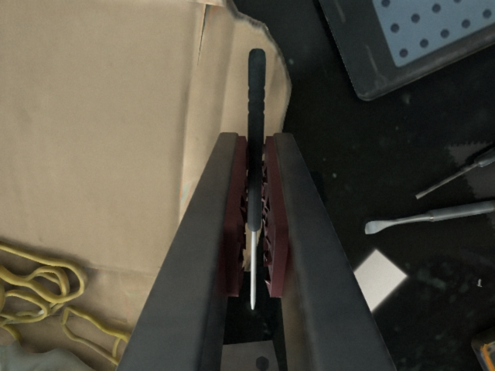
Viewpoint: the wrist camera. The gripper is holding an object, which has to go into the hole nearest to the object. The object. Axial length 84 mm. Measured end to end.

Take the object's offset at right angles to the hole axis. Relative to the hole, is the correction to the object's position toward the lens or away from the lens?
Toward the lens

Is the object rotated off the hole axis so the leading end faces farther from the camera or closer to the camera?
closer

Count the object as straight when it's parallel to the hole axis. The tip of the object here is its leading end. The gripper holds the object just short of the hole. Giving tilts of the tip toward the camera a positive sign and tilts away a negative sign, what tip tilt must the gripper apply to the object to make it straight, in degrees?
-6°

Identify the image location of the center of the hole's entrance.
(262, 363)

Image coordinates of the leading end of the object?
(252, 308)

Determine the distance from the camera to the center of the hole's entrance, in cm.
11.9 cm

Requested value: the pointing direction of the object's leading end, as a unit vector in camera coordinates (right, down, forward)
[0.00, 0.95, 0.30]

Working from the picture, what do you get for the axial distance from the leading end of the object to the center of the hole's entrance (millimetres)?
25

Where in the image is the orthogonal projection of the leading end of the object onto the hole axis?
(268, 320)

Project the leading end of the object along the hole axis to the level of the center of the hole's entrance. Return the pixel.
(248, 351)
